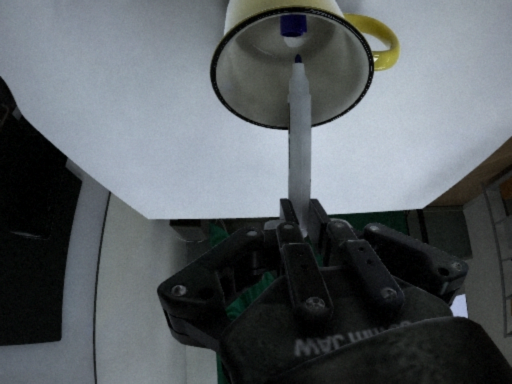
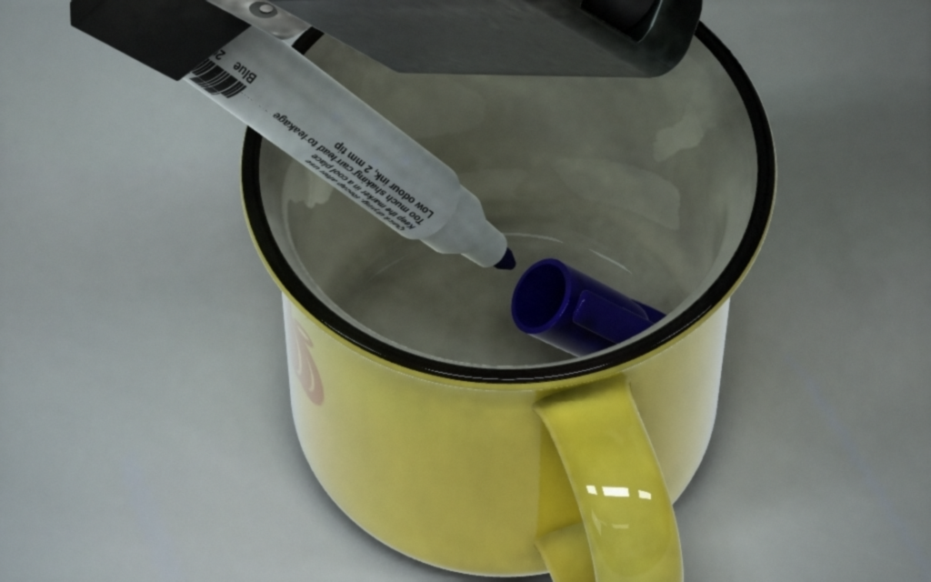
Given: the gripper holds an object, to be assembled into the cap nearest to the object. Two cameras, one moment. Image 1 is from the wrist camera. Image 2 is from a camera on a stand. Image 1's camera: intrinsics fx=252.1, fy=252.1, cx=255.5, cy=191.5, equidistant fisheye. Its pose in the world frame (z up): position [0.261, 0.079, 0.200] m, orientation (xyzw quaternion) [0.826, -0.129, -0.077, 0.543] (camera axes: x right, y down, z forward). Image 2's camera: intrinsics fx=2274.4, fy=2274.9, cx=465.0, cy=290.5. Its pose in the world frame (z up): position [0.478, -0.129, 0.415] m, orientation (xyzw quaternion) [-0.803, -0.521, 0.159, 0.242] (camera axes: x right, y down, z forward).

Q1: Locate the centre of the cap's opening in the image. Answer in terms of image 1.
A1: (291, 34)
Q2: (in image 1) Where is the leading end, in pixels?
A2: (297, 54)
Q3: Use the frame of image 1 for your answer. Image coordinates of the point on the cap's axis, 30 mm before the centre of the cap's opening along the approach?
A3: (292, 75)
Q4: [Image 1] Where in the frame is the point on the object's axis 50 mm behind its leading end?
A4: (299, 127)
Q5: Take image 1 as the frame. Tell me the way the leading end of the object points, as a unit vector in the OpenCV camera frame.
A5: [-0.01, -0.98, -0.19]
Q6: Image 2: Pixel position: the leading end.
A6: (513, 266)
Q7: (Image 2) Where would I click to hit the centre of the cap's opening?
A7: (540, 295)
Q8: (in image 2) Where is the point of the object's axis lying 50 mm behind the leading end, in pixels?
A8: (354, 148)
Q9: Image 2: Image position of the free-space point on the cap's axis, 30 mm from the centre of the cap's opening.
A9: (434, 244)
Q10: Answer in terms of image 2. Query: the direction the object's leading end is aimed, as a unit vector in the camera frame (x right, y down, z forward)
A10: [0.57, 0.40, 0.72]
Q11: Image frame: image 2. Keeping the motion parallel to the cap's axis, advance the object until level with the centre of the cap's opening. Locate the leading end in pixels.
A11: (566, 292)
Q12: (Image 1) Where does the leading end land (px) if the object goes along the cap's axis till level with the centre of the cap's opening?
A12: (297, 32)
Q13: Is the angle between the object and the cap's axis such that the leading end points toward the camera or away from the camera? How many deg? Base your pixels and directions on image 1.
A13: away, 9°
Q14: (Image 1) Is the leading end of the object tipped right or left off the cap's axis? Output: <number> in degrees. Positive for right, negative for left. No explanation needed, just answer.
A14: -1
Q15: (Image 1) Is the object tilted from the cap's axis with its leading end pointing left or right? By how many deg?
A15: left, 1°
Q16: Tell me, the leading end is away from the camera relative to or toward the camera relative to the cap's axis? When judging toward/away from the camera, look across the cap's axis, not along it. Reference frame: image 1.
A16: toward
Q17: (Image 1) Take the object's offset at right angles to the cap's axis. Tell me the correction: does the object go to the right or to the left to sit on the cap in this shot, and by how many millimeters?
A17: To the left, 3.8 millimeters
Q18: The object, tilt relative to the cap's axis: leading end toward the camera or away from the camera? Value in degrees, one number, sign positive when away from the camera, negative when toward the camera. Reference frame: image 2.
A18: 5
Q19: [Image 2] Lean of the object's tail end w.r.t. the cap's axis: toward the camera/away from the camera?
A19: toward
